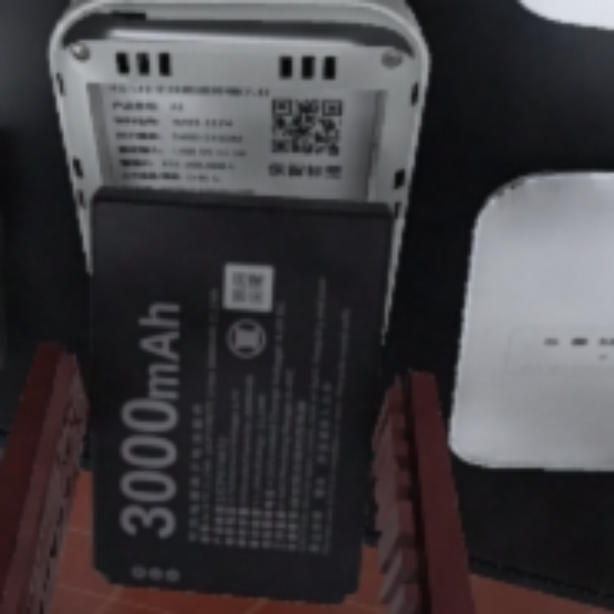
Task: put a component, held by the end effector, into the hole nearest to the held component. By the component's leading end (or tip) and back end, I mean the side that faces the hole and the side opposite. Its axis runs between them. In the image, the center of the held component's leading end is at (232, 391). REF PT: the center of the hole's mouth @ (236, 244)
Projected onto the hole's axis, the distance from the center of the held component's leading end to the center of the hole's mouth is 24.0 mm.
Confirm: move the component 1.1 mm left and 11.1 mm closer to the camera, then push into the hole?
Not yet. Swing the component's back end 23° farther from the camera, pivoting on its leading end. Then make that move, and push it straight in.
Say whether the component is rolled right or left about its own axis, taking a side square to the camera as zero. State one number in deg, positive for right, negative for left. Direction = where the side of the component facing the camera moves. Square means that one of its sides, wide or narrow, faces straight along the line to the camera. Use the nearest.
-1
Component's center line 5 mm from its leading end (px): (231, 409)
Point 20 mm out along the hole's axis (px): (230, 333)
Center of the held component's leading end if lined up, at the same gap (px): (228, 354)
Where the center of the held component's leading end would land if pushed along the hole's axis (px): (240, 282)
